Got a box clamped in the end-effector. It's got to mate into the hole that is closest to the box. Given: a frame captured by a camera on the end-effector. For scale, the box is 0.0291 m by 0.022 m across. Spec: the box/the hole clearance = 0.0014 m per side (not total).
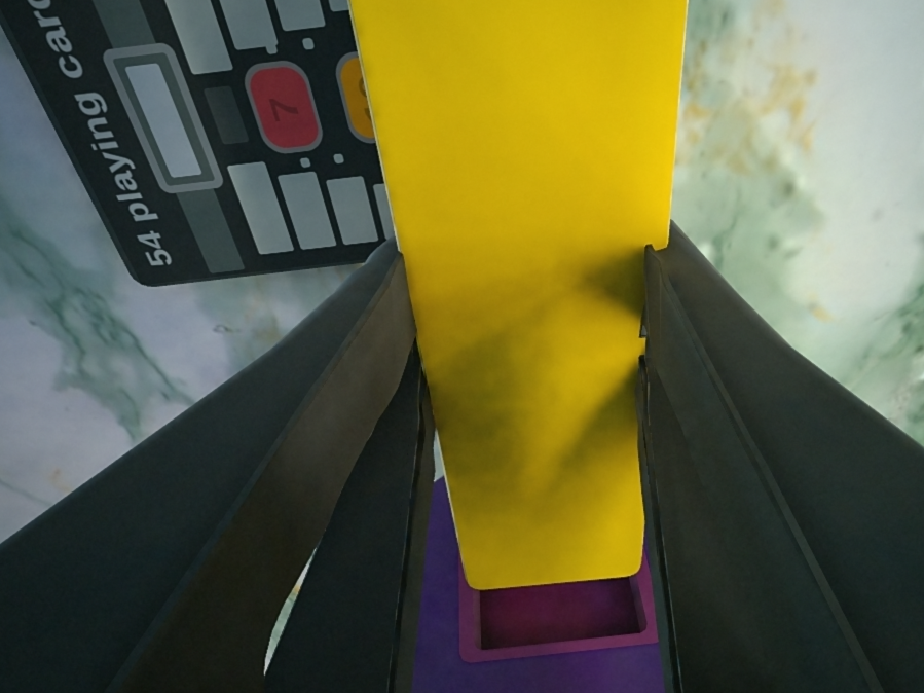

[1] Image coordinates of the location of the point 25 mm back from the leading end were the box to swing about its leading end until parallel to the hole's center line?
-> (537, 433)
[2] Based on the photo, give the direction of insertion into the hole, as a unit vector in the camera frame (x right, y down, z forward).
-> [0.10, 0.77, 0.63]
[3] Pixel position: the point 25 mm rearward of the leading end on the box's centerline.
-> (542, 436)
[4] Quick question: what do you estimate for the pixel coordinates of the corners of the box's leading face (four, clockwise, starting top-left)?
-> (466, 488), (617, 474), (641, 579), (468, 595)
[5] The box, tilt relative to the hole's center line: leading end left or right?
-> Left
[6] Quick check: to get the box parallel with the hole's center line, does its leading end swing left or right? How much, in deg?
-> 2° right
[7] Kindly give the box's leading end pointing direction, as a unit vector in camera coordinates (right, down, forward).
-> [0.08, 0.76, 0.65]
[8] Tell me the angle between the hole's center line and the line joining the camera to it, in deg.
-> 32
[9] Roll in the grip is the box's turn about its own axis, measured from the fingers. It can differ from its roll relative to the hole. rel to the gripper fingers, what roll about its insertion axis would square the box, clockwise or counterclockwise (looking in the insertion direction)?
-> clockwise
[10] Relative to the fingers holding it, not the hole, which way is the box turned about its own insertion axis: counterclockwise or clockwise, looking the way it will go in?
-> Counterclockwise
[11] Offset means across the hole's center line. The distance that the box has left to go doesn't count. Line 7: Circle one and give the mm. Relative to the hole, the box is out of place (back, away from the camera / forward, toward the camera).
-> Forward, toward the camera, 2 mm
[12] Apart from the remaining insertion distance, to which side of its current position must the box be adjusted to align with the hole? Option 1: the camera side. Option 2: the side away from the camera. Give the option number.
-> 2
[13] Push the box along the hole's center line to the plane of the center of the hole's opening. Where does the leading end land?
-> (554, 588)
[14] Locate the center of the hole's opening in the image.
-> (554, 581)
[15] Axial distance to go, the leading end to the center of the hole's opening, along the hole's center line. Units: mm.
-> 18 mm
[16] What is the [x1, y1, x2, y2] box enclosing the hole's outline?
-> [471, 519, 649, 651]
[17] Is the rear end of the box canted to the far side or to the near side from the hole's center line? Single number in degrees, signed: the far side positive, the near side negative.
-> -1
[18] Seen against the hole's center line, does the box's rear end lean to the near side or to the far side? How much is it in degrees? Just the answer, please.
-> 1° to the near side
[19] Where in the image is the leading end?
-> (548, 530)
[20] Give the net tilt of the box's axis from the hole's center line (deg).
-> 2
